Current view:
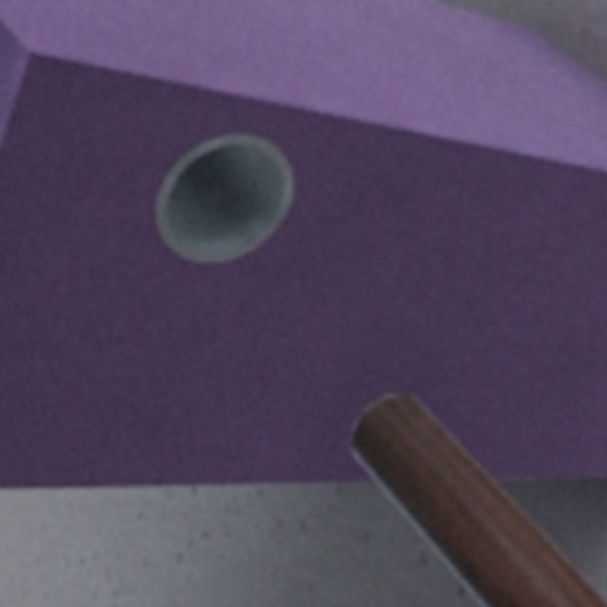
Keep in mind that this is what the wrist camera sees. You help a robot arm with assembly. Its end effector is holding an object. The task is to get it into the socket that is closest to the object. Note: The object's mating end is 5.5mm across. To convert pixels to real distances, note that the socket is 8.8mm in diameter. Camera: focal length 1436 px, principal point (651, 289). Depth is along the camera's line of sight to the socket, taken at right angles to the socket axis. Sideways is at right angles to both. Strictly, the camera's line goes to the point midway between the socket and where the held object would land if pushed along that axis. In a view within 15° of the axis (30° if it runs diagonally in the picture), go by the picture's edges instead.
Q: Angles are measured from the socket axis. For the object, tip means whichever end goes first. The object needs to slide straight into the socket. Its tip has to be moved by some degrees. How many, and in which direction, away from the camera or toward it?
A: 14 degrees, away from the camera.
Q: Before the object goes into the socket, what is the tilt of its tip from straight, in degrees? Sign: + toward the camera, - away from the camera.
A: +14°
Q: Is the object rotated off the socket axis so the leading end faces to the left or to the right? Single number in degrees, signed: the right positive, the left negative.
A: 0
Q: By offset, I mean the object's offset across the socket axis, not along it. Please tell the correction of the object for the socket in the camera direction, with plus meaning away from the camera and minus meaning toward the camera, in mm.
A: +2.3 mm
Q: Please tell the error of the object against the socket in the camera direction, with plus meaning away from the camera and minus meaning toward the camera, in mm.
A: -2.3 mm
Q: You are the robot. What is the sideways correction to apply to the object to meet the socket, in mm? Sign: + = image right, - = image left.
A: +2.1 mm
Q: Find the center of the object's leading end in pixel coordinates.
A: (377, 417)
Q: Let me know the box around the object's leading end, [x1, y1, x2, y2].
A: [343, 386, 411, 448]
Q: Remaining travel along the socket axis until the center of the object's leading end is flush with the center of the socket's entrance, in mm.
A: 27.1 mm
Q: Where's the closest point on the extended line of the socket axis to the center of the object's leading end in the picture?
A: (422, 412)
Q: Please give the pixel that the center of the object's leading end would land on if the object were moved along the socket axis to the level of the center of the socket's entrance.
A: (185, 199)
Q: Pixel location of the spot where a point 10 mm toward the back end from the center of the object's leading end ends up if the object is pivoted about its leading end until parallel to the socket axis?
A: (469, 521)
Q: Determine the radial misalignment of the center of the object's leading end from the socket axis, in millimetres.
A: 3.1
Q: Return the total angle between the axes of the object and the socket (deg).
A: 14
